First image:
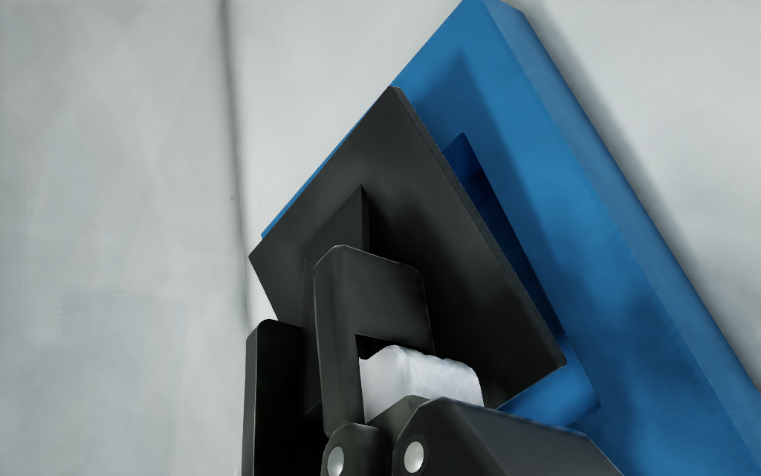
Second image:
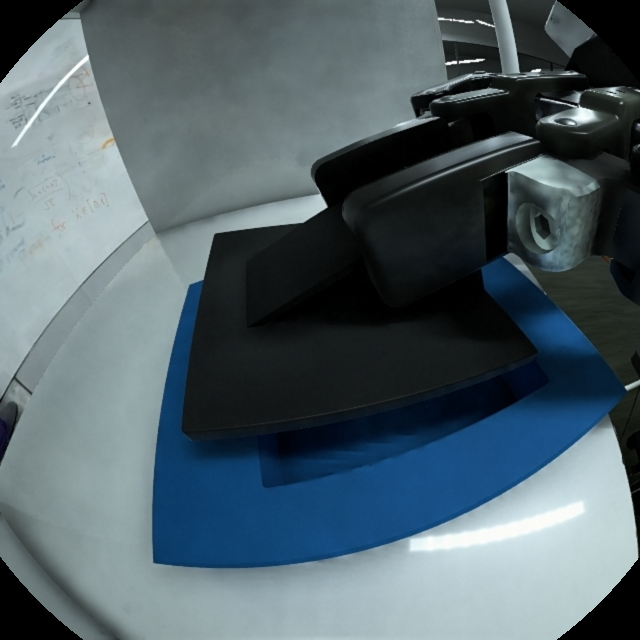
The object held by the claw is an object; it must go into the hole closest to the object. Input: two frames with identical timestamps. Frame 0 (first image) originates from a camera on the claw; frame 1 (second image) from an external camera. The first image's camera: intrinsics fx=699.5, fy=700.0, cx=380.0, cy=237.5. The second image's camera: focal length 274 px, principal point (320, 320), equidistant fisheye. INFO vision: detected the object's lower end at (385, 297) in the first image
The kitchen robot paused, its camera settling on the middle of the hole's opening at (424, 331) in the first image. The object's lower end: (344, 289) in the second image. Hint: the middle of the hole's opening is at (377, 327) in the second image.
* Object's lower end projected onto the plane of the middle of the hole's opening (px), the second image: (350, 325)
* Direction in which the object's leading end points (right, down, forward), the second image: [0.00, 0.72, 0.69]
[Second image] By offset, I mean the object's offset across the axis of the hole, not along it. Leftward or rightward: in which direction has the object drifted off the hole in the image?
Leftward
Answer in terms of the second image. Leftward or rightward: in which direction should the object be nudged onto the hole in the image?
Rightward
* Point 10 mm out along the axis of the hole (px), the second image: (375, 299)
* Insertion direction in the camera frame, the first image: [0.74, 0.10, 0.66]
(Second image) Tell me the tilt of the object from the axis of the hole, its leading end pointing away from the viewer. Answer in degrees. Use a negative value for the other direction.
-1
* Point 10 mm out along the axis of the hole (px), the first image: (393, 330)
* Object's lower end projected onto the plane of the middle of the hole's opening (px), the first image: (424, 300)
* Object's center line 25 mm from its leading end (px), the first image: (300, 312)
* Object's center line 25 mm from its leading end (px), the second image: (350, 187)
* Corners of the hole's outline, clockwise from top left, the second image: (250, 290), (428, 243), (550, 381), (262, 488)
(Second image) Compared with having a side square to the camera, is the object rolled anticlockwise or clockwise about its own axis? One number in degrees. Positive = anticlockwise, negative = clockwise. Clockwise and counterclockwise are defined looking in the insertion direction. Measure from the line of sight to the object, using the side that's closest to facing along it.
18
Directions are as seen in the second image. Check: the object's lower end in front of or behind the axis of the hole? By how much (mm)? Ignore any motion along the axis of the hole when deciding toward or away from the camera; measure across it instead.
Behind, 2 mm
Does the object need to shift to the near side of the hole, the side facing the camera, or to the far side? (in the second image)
near
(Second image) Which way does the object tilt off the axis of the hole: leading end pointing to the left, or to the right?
Left
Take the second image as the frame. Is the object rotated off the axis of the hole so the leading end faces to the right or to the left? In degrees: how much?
Left, 10 degrees
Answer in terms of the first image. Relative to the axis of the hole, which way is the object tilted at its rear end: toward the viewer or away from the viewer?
Toward
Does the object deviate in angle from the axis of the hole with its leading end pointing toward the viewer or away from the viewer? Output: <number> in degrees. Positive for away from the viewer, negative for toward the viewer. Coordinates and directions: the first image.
4
